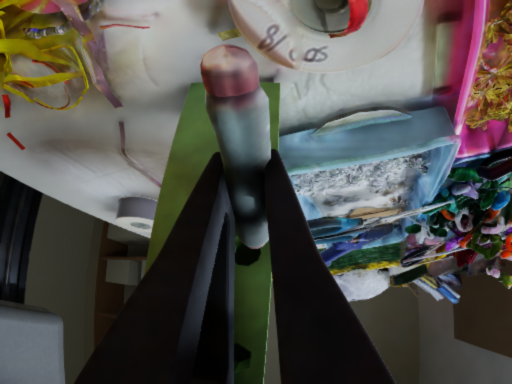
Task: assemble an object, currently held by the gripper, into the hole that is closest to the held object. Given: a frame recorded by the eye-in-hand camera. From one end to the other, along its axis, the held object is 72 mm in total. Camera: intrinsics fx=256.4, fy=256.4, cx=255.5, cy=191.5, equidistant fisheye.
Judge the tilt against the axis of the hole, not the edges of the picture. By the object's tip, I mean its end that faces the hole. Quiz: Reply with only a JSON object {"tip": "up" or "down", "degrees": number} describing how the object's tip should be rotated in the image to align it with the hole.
{"tip": "up", "degrees": 13.8}

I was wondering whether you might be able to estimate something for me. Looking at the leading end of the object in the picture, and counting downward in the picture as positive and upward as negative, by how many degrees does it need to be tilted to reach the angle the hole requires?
-13.8°

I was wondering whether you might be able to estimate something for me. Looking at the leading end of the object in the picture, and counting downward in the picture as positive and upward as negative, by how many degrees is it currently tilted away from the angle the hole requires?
+13.8°

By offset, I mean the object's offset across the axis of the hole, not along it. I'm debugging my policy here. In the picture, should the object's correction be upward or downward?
Downward

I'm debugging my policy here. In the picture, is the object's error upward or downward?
Upward

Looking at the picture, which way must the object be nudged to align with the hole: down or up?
Down

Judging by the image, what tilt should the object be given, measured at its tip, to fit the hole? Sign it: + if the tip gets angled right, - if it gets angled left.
-1.8°

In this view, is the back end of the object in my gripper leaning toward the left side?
Yes

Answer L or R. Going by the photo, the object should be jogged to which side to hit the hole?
L

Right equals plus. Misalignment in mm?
4.1 mm

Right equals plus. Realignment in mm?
-4.1 mm
